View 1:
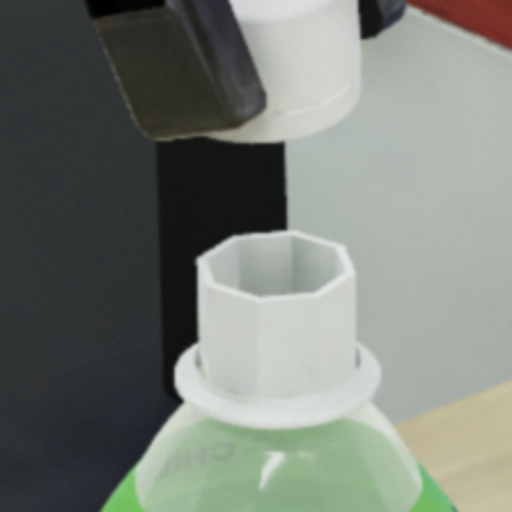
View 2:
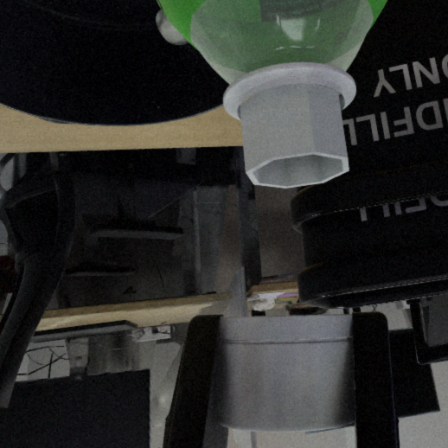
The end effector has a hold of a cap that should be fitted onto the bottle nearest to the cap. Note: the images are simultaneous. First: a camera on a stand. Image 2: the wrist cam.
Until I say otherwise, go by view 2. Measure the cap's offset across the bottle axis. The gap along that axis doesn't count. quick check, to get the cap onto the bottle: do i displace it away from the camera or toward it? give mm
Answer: toward the camera, 2 mm

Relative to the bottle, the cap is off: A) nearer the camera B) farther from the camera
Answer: B

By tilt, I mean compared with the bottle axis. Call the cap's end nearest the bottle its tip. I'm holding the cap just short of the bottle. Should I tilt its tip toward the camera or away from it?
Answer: Away from the camera.

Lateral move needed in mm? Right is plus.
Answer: 6 mm

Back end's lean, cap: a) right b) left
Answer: b

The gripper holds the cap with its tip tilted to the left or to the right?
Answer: The tip is tilted to the right.

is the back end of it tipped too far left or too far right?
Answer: left
